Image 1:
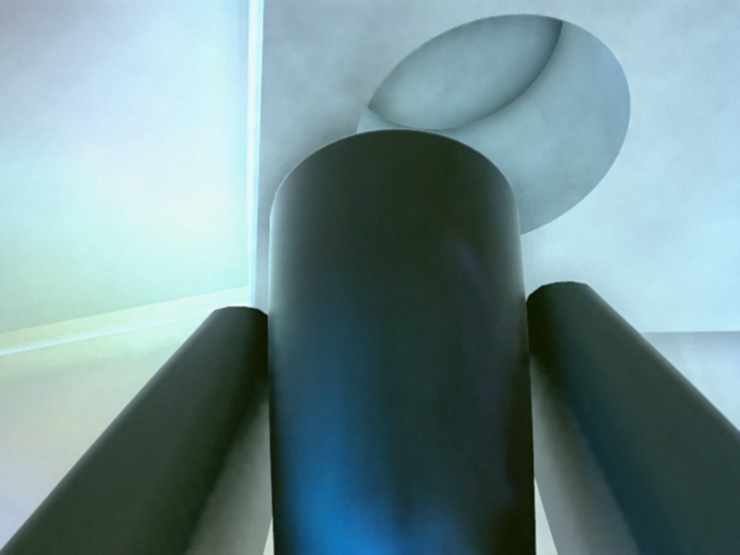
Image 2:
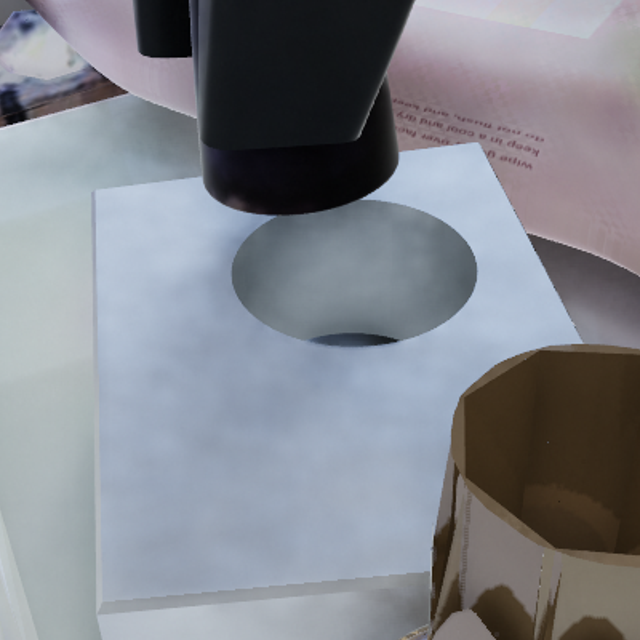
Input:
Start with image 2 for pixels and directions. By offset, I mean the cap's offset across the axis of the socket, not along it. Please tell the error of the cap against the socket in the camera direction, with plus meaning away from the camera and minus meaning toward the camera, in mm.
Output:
+9.6 mm
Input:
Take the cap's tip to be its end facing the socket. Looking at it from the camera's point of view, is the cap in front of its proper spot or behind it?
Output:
behind
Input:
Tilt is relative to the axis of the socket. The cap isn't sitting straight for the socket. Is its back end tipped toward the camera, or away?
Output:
Away
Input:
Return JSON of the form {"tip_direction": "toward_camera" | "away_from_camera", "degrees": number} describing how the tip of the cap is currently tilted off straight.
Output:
{"tip_direction": "toward_camera", "degrees": 6}
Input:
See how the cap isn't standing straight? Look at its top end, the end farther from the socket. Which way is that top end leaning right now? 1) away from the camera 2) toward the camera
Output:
1
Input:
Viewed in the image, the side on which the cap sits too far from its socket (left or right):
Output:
Left
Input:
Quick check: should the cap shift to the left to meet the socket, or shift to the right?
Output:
It should shift to the right.
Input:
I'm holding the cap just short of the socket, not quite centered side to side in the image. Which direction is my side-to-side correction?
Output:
Rightward.
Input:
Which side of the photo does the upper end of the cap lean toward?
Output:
The left.
